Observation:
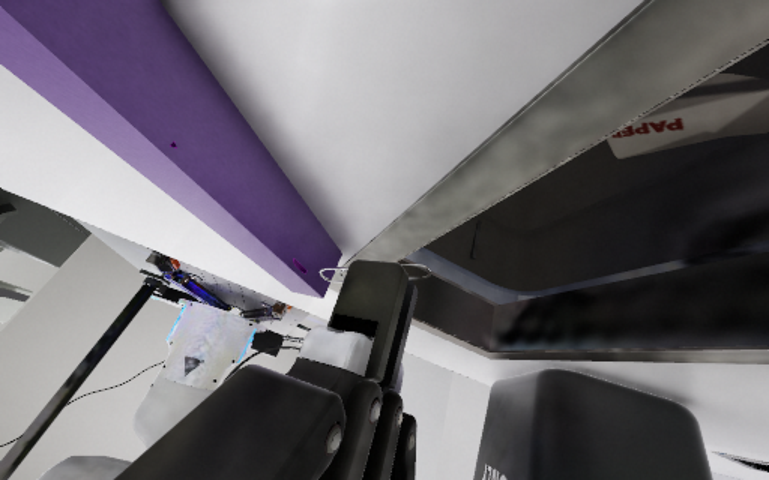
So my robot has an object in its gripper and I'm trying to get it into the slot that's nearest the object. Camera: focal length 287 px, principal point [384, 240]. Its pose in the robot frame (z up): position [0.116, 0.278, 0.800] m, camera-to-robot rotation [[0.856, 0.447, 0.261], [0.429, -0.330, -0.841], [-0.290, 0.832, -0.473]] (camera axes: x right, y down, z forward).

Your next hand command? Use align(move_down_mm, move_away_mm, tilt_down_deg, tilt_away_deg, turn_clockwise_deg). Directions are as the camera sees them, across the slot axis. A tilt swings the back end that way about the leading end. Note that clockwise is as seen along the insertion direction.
align(-2.0, -0.1, 10, 2, 0)
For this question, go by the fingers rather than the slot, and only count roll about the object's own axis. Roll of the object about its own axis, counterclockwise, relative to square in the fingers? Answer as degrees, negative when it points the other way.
-10
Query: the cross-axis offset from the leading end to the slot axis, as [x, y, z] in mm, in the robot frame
[-0.6, 0.6, -1.8]
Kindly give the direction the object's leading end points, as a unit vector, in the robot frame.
[-0.68, -0.72, 0.15]
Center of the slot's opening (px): [299, 266]
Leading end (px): [320, 275]
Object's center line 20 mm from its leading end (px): [364, 274]
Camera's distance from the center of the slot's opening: 13.1 cm
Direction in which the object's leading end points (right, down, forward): [-0.93, 0.06, 0.35]
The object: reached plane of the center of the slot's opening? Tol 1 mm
No
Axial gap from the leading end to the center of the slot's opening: 11.2 mm
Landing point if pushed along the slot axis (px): [299, 271]
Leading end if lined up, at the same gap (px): [321, 270]
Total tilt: 10°
